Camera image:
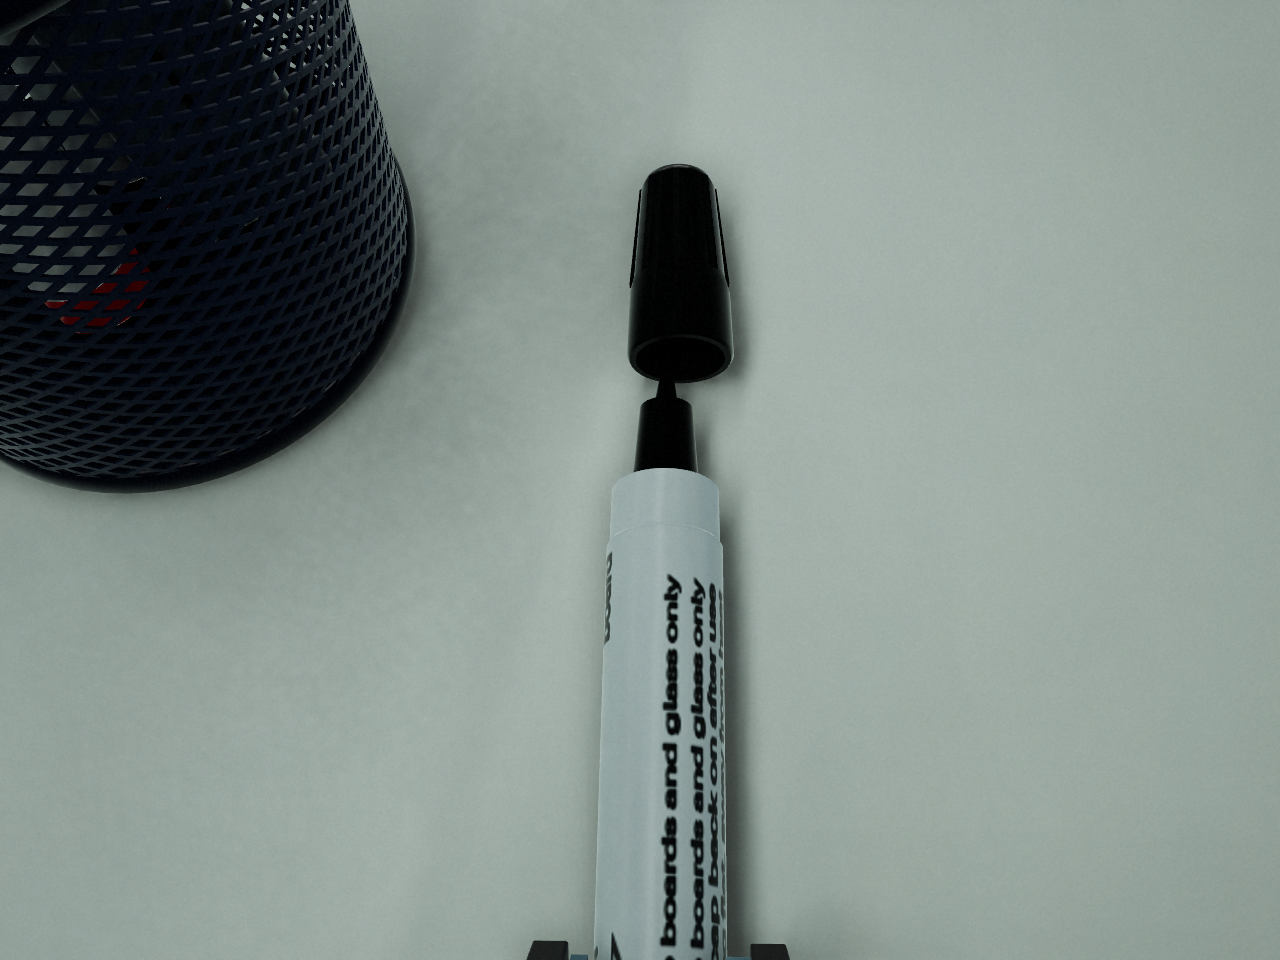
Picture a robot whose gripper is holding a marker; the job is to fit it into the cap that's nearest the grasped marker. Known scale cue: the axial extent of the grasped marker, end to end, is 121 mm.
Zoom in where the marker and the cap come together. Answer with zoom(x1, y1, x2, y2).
zoom(520, 300, 780, 560)
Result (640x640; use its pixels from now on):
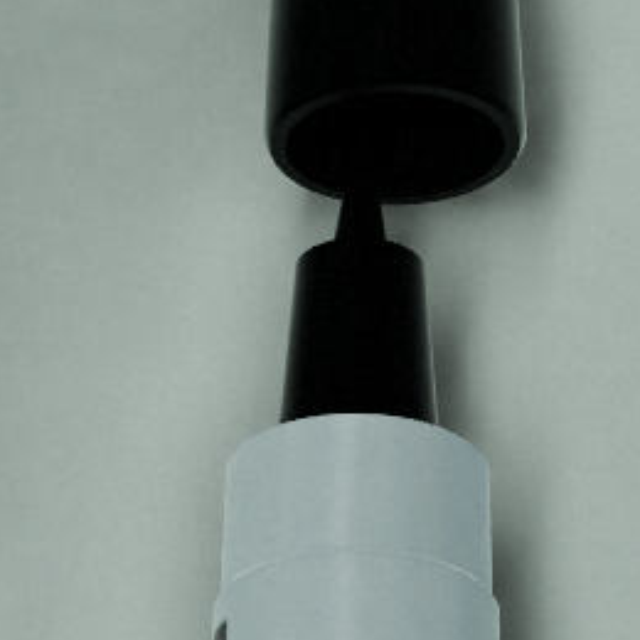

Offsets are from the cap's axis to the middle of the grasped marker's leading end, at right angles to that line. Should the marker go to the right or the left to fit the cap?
It should go to the right.

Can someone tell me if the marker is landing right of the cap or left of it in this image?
It's landing left of it.

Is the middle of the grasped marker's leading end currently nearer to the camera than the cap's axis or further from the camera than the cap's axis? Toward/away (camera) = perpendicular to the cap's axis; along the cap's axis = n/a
Further

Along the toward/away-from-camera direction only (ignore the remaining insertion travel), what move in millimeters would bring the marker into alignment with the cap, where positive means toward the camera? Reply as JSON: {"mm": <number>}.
{"mm": 2}

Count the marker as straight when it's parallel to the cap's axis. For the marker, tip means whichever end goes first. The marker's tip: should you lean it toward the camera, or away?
toward
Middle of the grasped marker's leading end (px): (360, 186)
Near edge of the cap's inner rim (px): (394, 91)
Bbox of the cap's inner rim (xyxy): [286, 92, 503, 197]
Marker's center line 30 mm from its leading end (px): (356, 629)
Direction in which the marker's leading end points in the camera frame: [0.02, -0.89, 0.46]
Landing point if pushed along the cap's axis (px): (360, 165)
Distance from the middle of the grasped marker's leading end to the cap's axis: 3 mm
